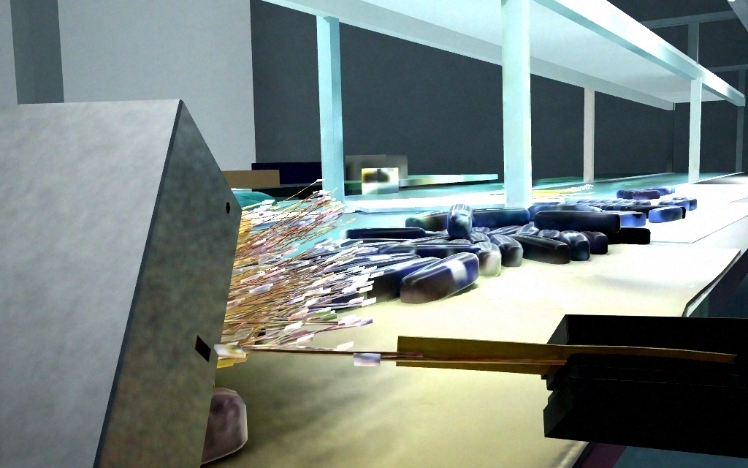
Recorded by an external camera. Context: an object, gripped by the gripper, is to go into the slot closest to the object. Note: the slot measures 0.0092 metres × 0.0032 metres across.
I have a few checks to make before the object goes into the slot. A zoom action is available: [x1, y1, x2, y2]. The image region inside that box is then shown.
[160, 280, 340, 460]
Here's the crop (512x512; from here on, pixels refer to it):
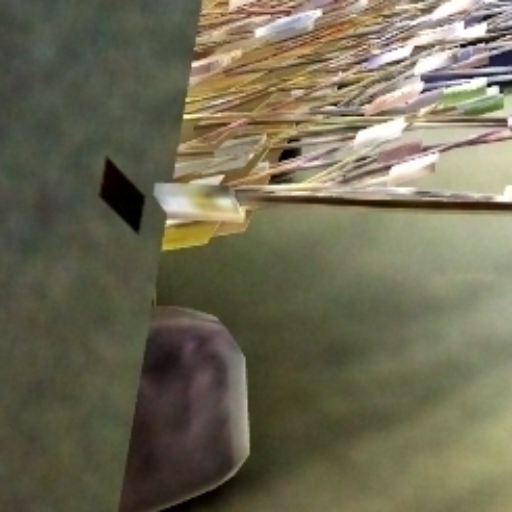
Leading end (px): (162, 201)
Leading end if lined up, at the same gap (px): (154, 196)
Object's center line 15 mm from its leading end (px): (342, 208)
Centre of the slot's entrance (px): (123, 196)
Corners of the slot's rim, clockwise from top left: (107, 158), (144, 196), (137, 233), (100, 196)
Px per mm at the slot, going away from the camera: 4.4
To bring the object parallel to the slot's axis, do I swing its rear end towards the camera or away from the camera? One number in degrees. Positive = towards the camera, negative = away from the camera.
5
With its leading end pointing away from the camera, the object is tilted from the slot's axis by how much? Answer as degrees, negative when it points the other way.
-5
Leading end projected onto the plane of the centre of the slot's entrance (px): (131, 201)
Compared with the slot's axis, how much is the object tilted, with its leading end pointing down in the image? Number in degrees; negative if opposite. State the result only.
-1
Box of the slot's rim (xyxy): [100, 158, 144, 233]
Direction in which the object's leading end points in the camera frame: [-1.00, -0.03, 0.05]
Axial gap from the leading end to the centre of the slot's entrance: 2.7 mm
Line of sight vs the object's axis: 75°
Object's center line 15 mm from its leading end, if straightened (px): (339, 203)
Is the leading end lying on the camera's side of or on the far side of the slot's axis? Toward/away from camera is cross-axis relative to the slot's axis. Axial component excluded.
Far side
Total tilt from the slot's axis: 5°
